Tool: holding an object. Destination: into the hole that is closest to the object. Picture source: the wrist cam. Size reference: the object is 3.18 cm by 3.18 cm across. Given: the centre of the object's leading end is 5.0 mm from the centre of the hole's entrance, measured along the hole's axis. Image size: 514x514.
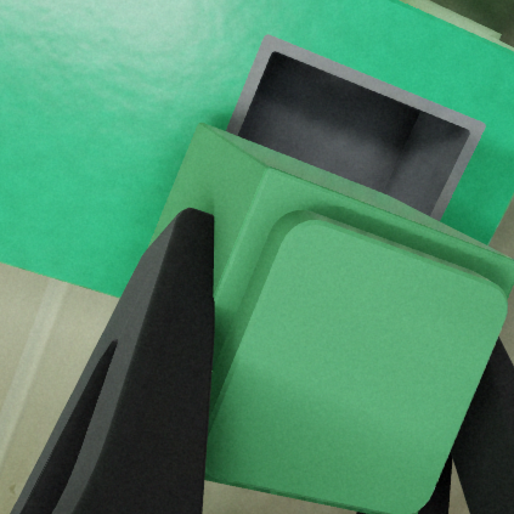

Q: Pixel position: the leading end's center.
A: [257, 258]

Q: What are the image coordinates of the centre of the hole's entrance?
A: [331, 189]

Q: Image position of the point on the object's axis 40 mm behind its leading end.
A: [352, 365]

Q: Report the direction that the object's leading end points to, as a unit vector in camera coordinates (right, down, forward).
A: [-0.35, -0.17, 0.92]

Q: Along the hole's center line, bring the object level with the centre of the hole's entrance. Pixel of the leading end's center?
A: [255, 244]

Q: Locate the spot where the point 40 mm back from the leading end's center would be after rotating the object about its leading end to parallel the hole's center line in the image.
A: [276, 425]

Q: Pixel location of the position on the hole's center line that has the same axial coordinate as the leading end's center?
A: [336, 201]

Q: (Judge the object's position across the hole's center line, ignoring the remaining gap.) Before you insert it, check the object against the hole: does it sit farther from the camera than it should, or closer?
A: Farther

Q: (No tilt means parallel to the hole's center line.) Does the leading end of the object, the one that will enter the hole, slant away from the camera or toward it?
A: away

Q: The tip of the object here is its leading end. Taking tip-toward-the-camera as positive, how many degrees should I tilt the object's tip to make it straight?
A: 6 degrees

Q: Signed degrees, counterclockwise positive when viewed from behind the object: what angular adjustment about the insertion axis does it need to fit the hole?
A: +2

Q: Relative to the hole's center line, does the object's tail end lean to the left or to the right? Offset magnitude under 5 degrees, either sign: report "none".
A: Right

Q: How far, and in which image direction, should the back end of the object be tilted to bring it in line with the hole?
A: 13° to the left
